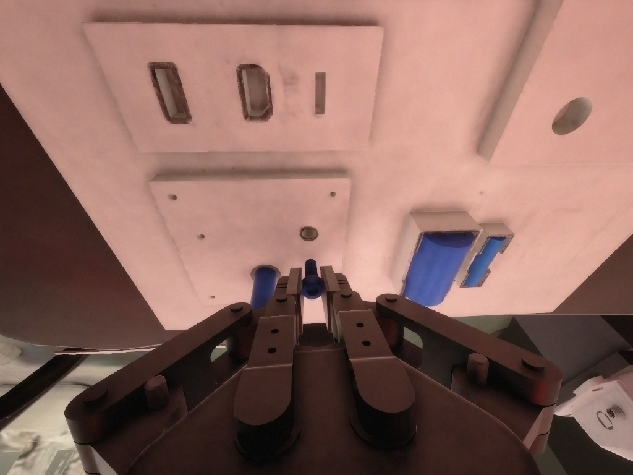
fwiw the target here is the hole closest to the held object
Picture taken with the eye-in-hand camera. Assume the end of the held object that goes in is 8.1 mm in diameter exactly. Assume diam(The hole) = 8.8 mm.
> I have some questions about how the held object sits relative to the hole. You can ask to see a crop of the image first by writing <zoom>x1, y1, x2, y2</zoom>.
<zoom>250, 220, 350, 320</zoom>
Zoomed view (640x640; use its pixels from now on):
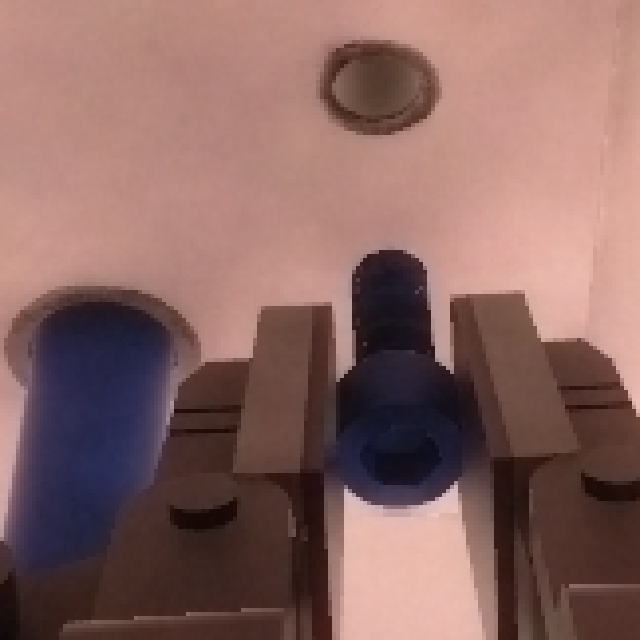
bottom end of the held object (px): [388, 278]
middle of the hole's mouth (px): [376, 88]
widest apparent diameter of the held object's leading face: 77 px
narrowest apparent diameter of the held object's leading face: 63 px
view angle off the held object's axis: 36°
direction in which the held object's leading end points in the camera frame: [-0.06, -0.50, 0.87]
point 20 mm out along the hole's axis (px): [384, 225]
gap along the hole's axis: 7 mm
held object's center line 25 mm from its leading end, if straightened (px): [399, 468]
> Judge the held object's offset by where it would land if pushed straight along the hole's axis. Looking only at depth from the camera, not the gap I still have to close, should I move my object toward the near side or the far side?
Toward the near side.
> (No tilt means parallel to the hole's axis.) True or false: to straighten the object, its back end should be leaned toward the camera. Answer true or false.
false
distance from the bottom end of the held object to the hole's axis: 20 mm
